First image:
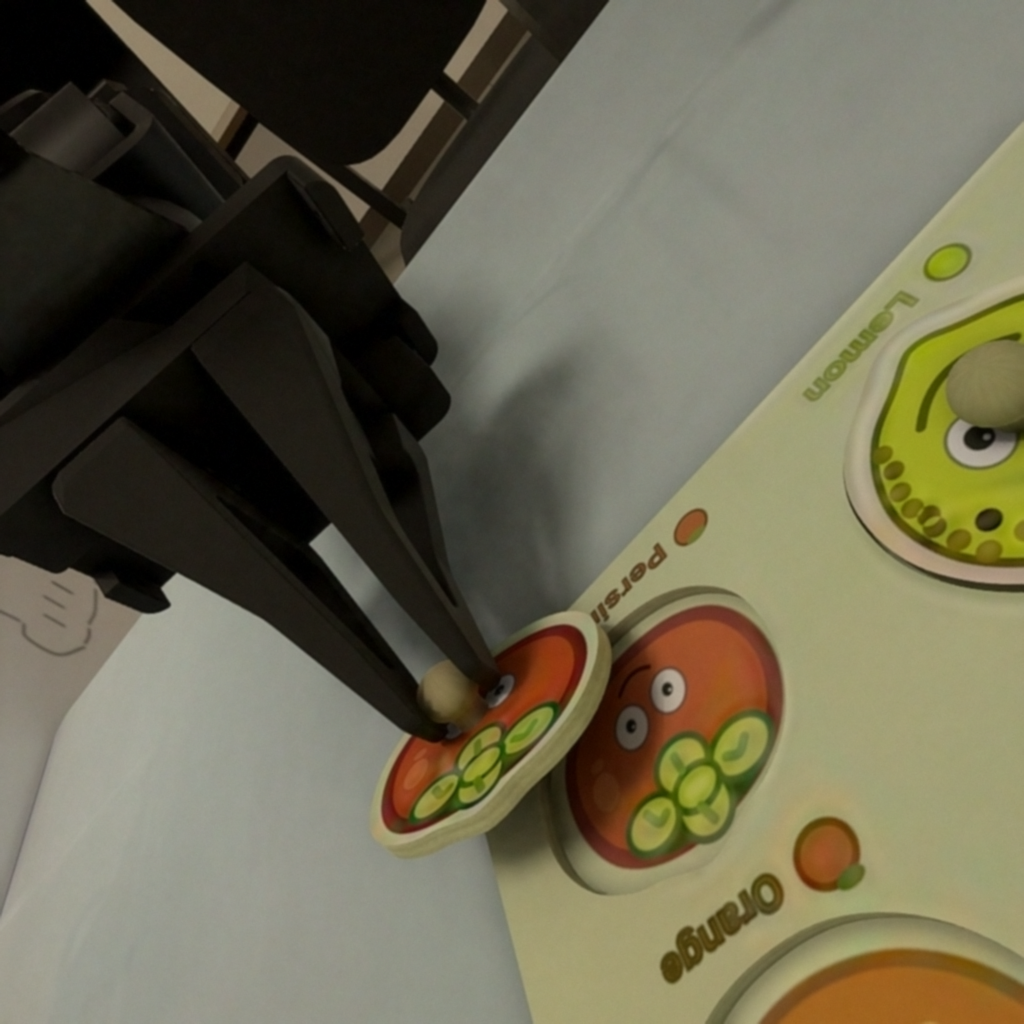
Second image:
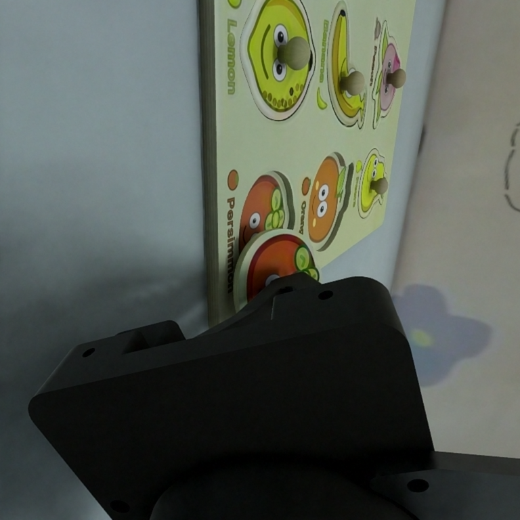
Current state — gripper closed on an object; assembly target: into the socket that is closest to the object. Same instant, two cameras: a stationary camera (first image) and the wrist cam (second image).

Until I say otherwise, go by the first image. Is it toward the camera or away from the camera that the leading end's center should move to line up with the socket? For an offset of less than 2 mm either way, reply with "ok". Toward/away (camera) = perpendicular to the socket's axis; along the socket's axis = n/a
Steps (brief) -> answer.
The first image: leading end at [494, 733], socket at [646, 730]
The second image: leading end at [277, 287], socket at [268, 230]
Let g be the gap along the axis, d the offset away from the first image's camera, and s the offset downward in the first image
s ≈ 10.6 mm
In the first image it looks 24.4 mm out along the axis: 0.7 g + 0.71 d - 0.04 s = 24.4
In the second image it looks 9.8 mm out along the axis: 0.86 g - 0.29 d + 0.41 s = 9.8
Solving: g = 13.6 mm, d = 21.5 mm
Final answer: toward

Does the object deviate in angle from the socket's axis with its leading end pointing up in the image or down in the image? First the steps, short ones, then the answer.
Leading end at [494, 733]
10 mm back along its center line: [457, 697]
If it were straight, that would be at [451, 716]
The difference has a component of 20.0 px up in the image
At about 5.87 px/mm, that's 20.0 / 5.87 = 3.4 mm
Its back end leans asin(3.4 / 10) = 20° that way, so its leading end points down in the image
Final answer: down

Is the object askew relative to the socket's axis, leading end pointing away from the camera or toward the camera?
toward
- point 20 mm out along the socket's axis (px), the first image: [562, 692]
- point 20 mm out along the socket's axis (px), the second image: [306, 239]
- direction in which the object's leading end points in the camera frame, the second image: [-0.59, -0.13, 0.79]
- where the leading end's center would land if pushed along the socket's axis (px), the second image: [252, 279]
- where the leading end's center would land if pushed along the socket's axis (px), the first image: [548, 754]
